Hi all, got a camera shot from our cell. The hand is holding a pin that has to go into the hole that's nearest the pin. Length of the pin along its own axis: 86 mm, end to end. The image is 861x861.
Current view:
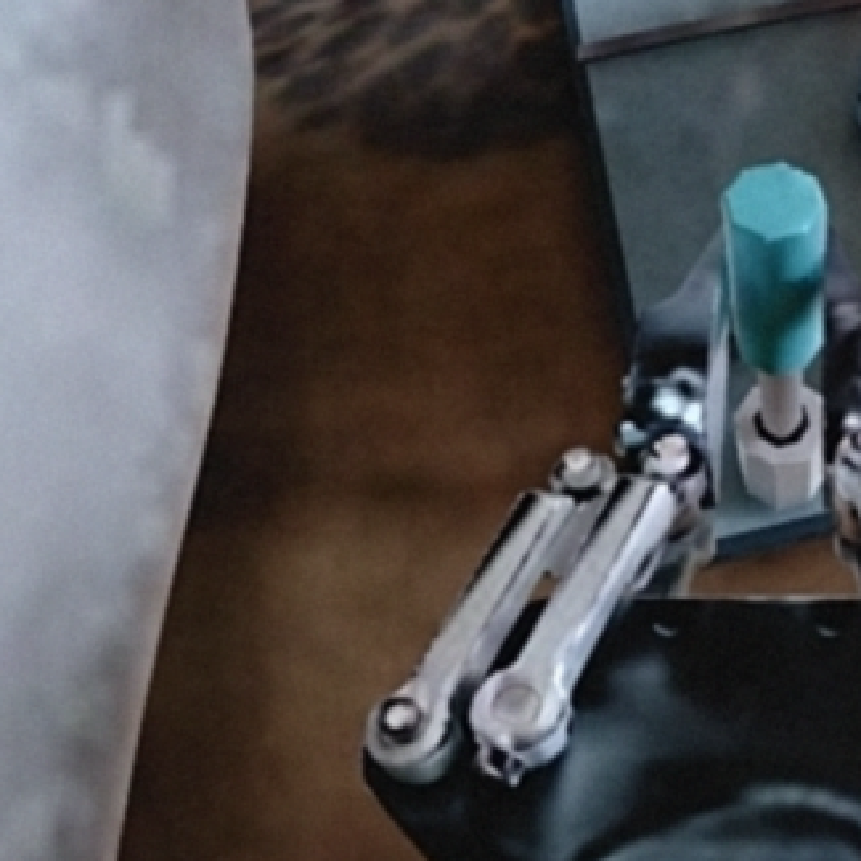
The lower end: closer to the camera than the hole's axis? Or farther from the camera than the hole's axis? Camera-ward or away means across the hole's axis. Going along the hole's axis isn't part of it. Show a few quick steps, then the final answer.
Lower end at (781, 428), hole at (781, 421)
Gap along the axis ≈ 1.7 mm
Pushed straight in, it lands at (781, 431)
Its miss has a component of 9.8 px closer to the camera
Scale that way ≈ 3.78 px/mm
Offset = 9.8 / 3.78 = 2.6 mm
=> closer

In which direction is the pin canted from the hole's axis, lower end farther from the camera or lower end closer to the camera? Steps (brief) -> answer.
If it were straight, the pin would be seen about 21° from end-on
It's seen about 27° from end-on
Its top leans 27 - 21 = 6° farther from the camera, so its lower end points closer to the camera
=> closer

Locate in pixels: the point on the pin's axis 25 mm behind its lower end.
(779, 377)

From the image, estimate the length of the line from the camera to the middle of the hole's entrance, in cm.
24.9 cm

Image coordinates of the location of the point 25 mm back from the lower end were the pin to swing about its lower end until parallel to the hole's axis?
(780, 387)
